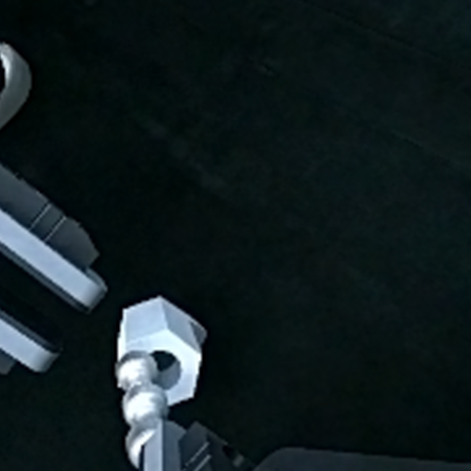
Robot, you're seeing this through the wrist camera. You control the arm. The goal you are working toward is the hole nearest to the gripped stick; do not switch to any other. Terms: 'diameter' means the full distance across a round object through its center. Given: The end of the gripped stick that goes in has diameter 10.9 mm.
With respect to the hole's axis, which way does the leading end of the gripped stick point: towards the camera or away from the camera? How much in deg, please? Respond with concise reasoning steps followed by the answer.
If it were straight, the gripped stick would be seen about 22° from end-on
It's seen about 32° from end-on
Its tail end leans 32 - 22 = 10° away from the camera, so its leading end points towards the camera
Answer: Towards, 10 degrees

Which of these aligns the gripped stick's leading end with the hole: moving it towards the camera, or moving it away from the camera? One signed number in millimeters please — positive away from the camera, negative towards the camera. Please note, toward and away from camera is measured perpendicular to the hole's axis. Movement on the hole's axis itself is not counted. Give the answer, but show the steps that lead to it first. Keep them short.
Leading end at x=135, y=367, hole at x=160, y=371
Gap along the axis ≈ 2.0 mm
Pushed straight in, it lands at x=135, y=364
Its miss has a component of 9.5 px towards the camera
Scale that way ≈ 3.48 px/mm
Offset = 9.5 / 3.48 = 2.7 mm
Answer: +2.7

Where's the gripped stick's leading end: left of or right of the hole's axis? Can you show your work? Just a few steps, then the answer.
Leading end at x=135, y=367, hole at x=160, y=371
Gap along the axis ≈ 2.0 mm
Pushed straight in, it lands at x=135, y=364
Its miss has a component of 23.5 px left
Scale that way ≈ 3.71 px/mm
Offset = 23.5 / 3.71 = 6.3 mm
Answer: Left

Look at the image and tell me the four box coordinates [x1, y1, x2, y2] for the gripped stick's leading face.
[115, 349, 156, 385]

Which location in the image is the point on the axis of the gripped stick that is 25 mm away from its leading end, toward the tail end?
x=149, y=423

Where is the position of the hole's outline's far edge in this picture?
x=162, y=391

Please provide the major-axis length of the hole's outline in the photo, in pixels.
44 px

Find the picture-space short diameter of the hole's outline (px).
41 px

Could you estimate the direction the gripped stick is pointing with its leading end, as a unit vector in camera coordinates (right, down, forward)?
[-0.17, -0.35, 0.92]
